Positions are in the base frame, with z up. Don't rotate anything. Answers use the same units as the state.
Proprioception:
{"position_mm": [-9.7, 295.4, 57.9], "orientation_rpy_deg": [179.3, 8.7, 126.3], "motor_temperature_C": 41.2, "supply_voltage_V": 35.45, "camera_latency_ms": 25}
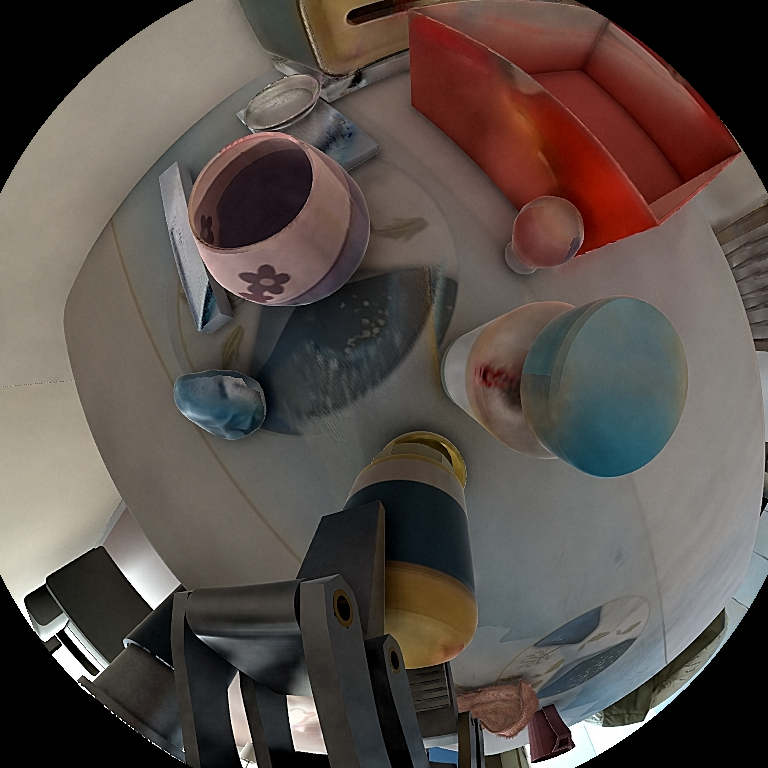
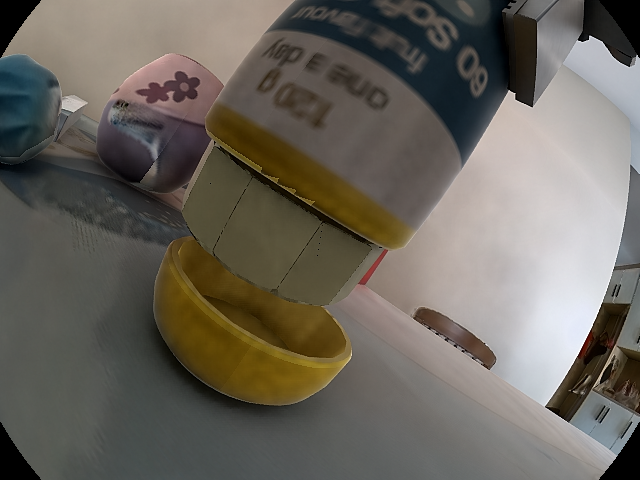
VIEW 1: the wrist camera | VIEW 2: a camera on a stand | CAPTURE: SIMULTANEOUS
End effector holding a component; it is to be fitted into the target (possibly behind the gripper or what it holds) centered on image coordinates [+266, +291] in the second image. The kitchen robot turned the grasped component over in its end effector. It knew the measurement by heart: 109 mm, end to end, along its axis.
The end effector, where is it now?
[-9.7, 295.4, 57.9]
